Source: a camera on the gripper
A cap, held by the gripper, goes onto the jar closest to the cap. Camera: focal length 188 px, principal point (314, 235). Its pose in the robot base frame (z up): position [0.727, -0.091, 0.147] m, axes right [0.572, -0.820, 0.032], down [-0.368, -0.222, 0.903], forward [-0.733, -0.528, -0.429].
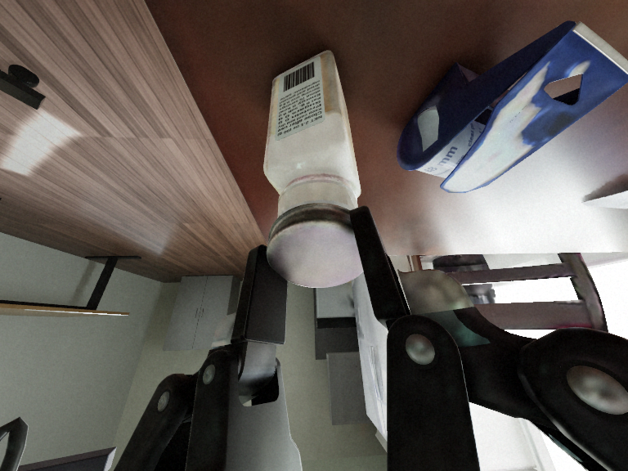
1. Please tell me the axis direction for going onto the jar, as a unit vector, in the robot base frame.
[0.00, 0.00, -1.00]
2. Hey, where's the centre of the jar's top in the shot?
(318, 224)
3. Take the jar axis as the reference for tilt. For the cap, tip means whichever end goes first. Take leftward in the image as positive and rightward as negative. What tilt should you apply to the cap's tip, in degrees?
2°
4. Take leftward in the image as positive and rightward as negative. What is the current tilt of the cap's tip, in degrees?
-2°
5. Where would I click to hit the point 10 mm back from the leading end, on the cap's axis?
(318, 260)
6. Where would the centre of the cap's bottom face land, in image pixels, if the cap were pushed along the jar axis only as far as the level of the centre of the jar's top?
(317, 223)
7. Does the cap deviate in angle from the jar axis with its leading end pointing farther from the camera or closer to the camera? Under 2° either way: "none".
farther
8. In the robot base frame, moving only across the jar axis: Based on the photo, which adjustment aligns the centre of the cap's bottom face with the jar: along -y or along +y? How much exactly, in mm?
0 mm
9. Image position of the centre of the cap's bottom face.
(318, 243)
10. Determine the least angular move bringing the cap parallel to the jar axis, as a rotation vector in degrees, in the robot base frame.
[14, -15, 0]
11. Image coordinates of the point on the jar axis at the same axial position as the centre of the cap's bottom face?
(319, 243)
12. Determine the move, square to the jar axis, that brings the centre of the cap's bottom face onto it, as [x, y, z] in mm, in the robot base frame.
[0.0, -0.4, 0.0]
